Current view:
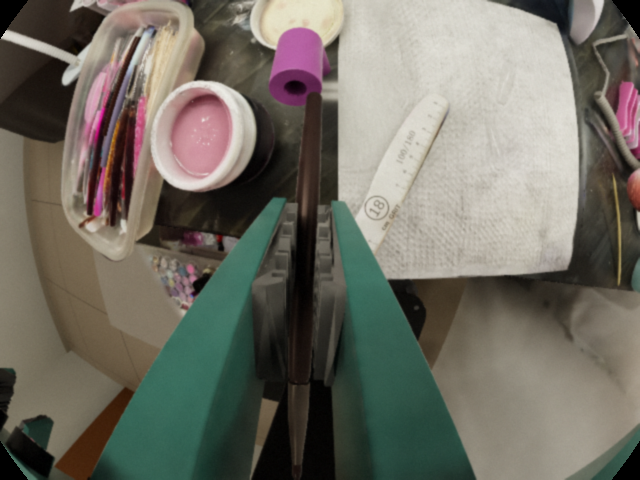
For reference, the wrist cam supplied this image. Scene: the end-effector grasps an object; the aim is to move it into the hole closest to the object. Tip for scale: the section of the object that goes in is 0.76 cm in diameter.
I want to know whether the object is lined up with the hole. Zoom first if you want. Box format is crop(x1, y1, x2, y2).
crop(270, 60, 370, 160)
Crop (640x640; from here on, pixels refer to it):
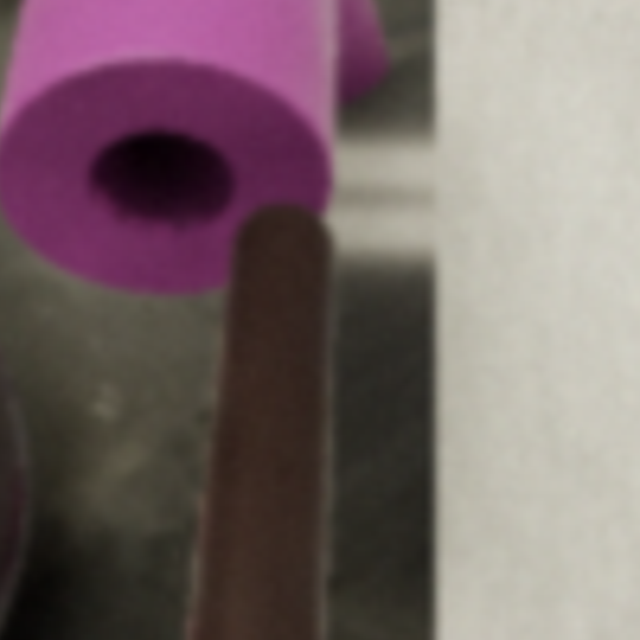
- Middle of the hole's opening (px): (161, 184)
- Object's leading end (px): (285, 223)
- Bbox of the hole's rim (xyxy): [87, 131, 235, 234]
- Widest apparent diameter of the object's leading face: 96 px
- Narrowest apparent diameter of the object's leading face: 59 px
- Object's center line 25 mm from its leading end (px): (261, 549)
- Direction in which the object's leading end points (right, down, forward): [0.05, -0.99, 0.15]
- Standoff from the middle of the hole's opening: 0.007 m
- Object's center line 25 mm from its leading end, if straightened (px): (275, 527)
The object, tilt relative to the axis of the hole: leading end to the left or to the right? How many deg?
Right, 1°
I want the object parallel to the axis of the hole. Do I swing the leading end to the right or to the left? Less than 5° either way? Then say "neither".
neither
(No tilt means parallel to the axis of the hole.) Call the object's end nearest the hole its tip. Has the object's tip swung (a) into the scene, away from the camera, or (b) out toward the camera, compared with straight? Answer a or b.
b
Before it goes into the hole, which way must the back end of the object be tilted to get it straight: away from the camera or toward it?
The back end must be tilted 6° toward the camera.
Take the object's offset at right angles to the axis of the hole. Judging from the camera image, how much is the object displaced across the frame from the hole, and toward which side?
8 mm toward the right
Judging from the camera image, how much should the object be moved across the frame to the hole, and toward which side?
8 mm toward the left
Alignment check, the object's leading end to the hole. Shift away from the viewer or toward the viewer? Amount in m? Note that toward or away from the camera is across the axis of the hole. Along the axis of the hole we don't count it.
Away, 0.003 m
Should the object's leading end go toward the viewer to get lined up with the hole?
No
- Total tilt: 6°
